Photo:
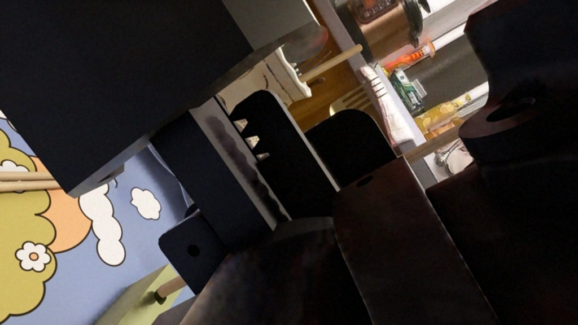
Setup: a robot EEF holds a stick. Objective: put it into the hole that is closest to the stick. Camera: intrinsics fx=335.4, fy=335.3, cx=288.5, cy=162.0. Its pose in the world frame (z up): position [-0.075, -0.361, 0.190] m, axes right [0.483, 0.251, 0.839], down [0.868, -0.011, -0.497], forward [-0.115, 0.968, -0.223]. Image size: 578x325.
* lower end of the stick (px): (161, 291)
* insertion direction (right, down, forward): [-0.84, 0.50, 0.22]
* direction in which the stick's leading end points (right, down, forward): [-0.81, 0.49, 0.31]
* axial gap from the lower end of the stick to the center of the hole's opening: 0.58 cm
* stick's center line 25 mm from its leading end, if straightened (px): (195, 273)
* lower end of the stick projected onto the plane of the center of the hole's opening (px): (153, 296)

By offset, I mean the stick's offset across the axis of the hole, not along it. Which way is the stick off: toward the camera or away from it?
Toward the camera, 4.4 mm.

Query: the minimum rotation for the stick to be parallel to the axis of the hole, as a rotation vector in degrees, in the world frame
[-5, 0, 0]

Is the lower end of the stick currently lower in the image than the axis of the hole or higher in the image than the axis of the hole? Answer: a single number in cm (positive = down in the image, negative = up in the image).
-0.19

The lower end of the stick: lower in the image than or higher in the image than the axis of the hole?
higher

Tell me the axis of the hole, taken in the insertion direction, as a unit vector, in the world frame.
[0.00, 0.00, -1.00]

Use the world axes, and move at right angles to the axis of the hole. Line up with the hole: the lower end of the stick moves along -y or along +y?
+y

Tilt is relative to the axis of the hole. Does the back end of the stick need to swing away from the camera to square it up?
Yes

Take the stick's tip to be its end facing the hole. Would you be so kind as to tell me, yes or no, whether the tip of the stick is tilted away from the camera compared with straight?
Yes
